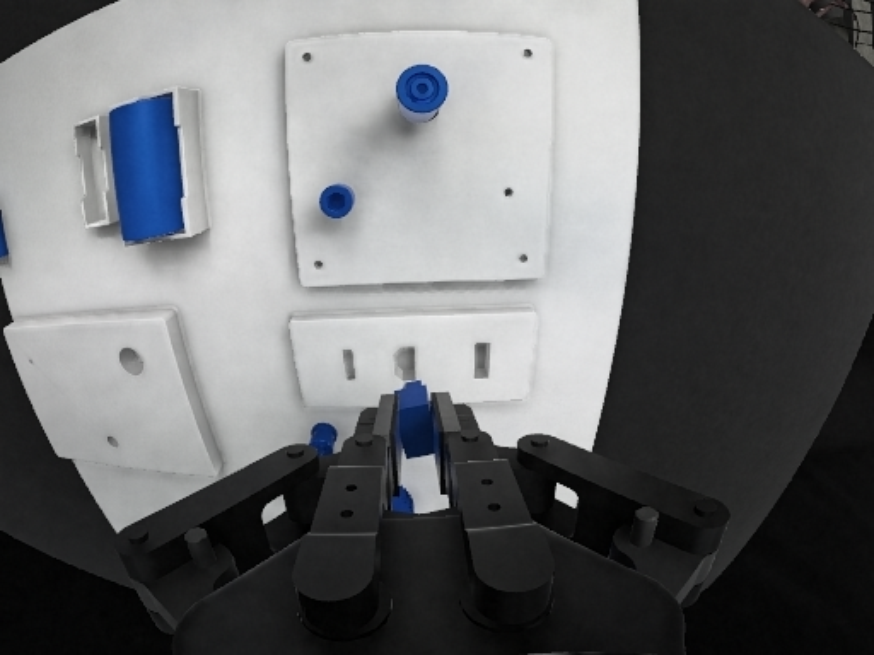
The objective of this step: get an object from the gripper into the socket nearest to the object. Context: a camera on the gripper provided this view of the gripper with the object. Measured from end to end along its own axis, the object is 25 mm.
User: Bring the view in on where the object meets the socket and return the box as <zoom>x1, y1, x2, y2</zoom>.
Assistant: <zoom>290, 290, 490, 490</zoom>
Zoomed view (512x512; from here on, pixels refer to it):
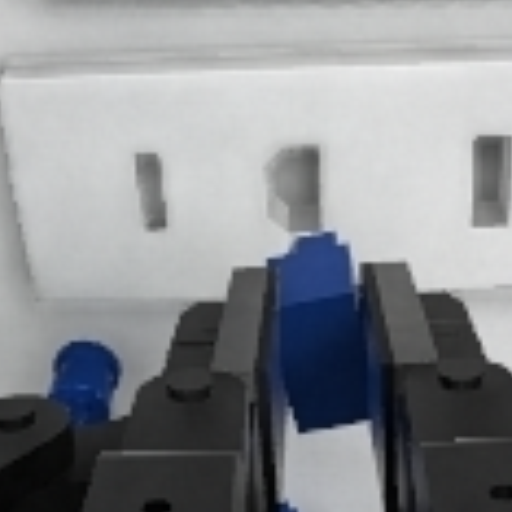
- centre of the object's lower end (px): [320, 281]
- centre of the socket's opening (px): [292, 191]
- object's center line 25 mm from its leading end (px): [324, 364]
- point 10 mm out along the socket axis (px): [292, 219]
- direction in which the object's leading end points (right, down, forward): [-0.07, -0.30, 0.95]
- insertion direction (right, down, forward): [-0.06, -0.41, 0.91]
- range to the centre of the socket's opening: 20.1 cm
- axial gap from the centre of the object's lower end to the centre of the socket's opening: 34.0 mm
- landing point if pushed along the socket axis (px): [317, 179]
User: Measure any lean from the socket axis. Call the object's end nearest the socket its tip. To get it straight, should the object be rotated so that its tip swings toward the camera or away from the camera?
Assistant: Toward the camera
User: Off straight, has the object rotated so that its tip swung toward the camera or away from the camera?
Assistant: Away from the camera
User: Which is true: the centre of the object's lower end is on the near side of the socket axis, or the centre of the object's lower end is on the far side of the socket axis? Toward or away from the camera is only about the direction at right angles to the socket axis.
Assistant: near side
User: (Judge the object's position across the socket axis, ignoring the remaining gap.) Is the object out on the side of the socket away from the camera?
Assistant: No
